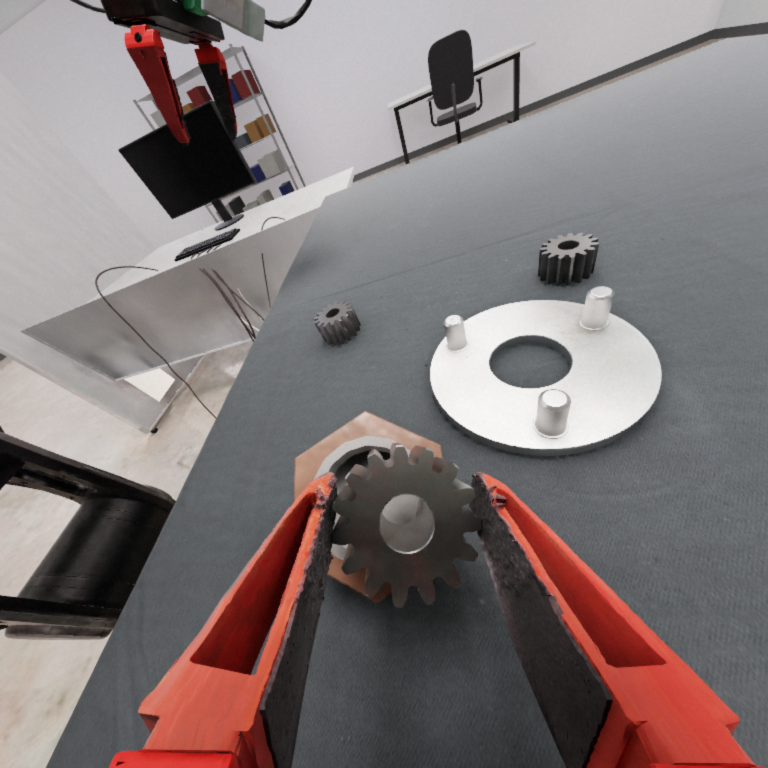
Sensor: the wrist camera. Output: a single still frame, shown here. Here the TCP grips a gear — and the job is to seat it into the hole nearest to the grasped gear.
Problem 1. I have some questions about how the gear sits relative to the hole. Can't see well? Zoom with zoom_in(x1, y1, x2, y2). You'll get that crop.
zoom_in(260, 330, 560, 630)
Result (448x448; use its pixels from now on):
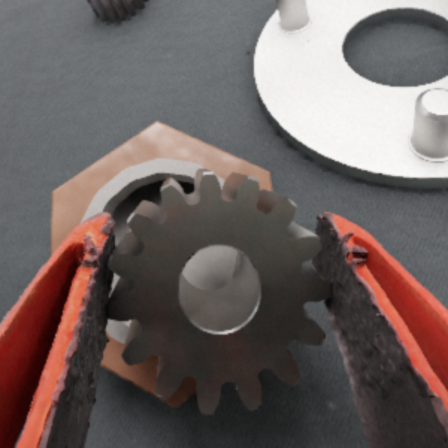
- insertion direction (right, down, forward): [0.03, 0.35, 0.94]
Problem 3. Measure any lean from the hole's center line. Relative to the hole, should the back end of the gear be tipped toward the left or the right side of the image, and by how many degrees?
Toward the left side, 2.9 degrees
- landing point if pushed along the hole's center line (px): (208, 255)
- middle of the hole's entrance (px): (165, 249)
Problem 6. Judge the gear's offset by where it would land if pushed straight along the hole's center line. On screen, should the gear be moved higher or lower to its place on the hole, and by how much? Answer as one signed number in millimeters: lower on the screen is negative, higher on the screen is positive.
+2 mm
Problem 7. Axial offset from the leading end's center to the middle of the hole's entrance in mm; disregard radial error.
Unclear when looking along the axis: roughly 12 to 26 mm. A look from the side would settle it.
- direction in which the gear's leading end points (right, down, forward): [-0.02, 0.18, 0.98]
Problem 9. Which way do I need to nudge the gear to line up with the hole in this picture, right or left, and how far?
Left, 12 mm
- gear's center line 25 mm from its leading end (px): (219, 287)
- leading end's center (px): (209, 257)
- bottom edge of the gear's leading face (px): (209, 352)
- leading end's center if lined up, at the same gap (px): (159, 250)
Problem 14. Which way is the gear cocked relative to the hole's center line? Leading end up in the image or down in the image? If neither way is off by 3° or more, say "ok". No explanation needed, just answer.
up
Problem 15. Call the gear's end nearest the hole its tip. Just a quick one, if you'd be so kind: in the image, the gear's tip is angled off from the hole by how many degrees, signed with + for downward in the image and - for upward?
-10.5°
